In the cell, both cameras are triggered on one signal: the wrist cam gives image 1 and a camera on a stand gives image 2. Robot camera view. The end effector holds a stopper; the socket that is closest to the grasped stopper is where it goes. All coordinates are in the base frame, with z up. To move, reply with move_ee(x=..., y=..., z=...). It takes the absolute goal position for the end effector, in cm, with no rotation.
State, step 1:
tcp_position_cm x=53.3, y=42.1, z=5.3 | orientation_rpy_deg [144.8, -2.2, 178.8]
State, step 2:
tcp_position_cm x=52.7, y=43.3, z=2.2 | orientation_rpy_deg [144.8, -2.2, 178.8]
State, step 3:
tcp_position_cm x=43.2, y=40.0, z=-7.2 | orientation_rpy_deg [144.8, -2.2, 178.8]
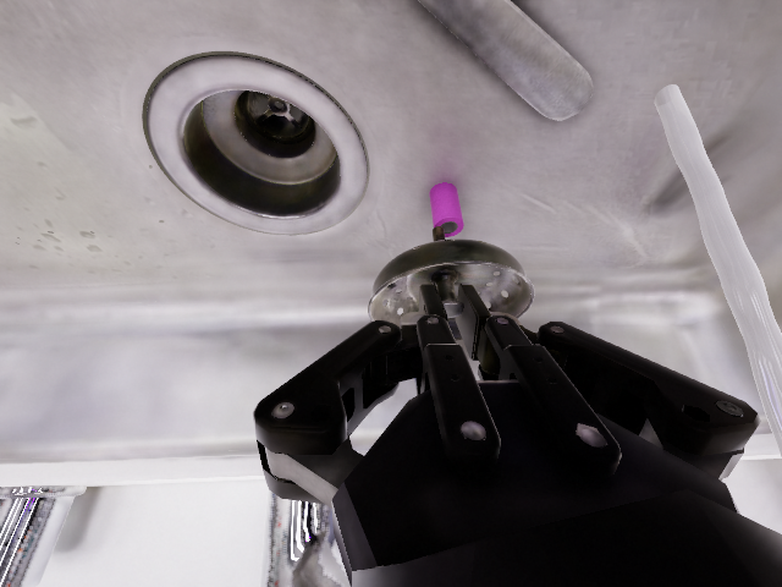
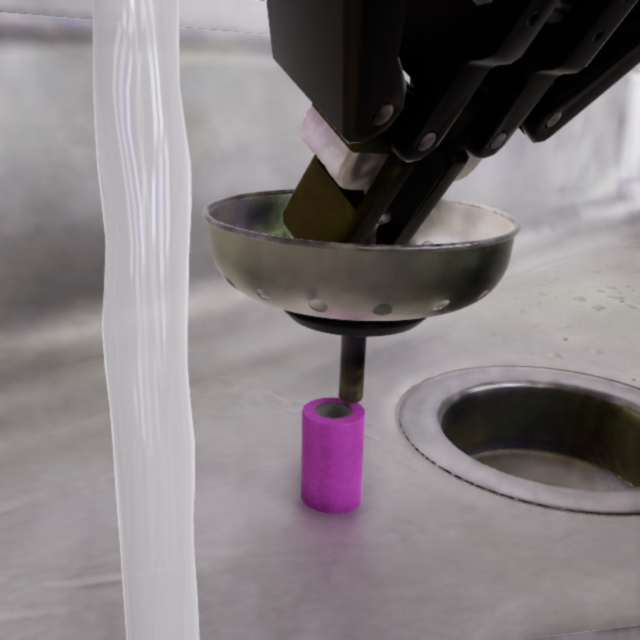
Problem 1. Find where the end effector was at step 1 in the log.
x=53.3, y=42.1, z=5.3

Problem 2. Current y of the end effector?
40.0 cm

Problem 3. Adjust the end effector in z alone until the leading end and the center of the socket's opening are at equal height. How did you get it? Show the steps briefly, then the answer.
Now at x=43.2, y=40.0, z=-7.2
Move by x=0.0, y=0.0, z=-0.1
x: 43.2 + 0.0 = 43.2
y: 40.0 + 0.0 = 40.0
z: -7.2 - 0.1 = -7.3
Final answer: move_ee(x=43.2, y=40.0, z=-7.3)
